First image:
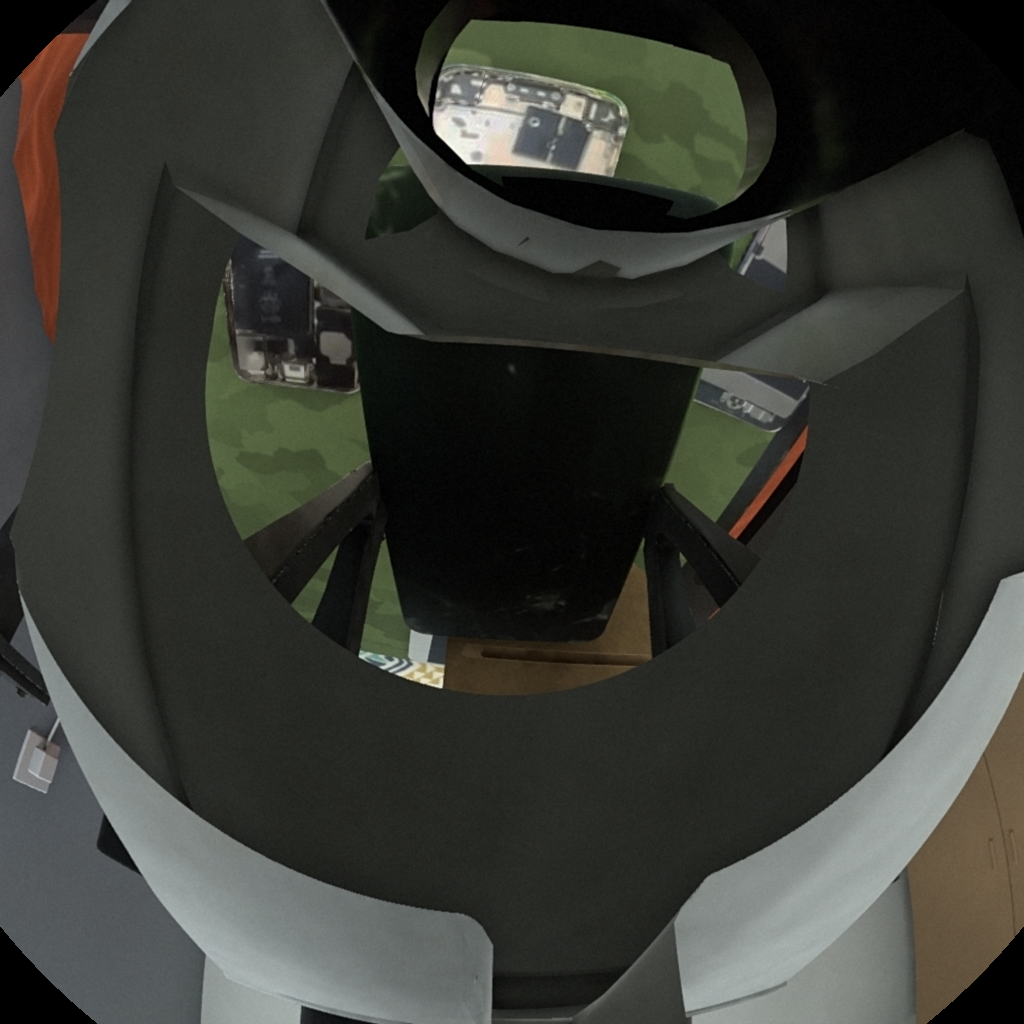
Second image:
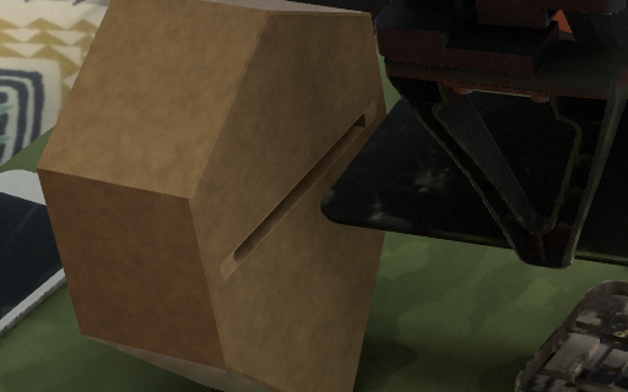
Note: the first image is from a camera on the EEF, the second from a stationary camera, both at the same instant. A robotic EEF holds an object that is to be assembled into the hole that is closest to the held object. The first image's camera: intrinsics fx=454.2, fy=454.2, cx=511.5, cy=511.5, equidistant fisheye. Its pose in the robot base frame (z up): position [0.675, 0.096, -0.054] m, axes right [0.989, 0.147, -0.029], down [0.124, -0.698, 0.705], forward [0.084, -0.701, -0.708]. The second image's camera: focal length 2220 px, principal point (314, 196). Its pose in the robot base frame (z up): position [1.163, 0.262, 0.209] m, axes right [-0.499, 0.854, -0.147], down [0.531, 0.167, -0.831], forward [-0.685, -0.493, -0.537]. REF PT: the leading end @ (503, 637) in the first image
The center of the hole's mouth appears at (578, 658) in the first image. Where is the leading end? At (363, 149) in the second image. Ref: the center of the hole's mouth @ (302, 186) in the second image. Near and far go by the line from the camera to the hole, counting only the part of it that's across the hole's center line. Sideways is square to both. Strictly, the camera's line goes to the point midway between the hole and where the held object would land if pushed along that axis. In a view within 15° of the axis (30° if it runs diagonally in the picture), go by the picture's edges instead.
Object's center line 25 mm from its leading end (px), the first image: (507, 601)
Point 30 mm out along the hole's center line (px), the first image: (602, 618)
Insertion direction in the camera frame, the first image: [-0.15, 0.70, 0.70]
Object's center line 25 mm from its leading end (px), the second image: (439, 159)
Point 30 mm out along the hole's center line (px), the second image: (392, 204)
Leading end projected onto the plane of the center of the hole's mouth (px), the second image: (355, 147)
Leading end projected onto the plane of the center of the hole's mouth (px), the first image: (502, 641)

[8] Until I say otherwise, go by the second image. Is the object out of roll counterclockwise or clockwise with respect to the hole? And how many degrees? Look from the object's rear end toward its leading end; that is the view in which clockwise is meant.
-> 0°

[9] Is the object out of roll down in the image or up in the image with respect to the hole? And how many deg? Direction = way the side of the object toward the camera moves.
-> 0°

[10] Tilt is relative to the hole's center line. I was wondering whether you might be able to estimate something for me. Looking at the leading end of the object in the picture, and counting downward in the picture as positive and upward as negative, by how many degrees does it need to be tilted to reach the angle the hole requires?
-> -3°

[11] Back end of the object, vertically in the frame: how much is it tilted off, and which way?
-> 3°, up

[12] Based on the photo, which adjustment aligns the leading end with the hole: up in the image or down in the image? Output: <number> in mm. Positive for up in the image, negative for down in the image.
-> -14

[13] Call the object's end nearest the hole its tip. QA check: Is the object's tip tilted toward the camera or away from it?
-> The tip is tilted 4° toward the camera.

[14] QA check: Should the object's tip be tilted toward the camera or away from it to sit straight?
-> The tip should be tilted 4° away from the camera.

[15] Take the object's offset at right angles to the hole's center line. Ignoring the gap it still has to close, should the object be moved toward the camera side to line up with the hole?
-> Yes

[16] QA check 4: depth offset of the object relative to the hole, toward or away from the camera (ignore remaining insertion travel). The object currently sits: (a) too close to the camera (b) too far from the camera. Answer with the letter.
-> b

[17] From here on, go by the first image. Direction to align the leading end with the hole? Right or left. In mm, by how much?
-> 30 mm right
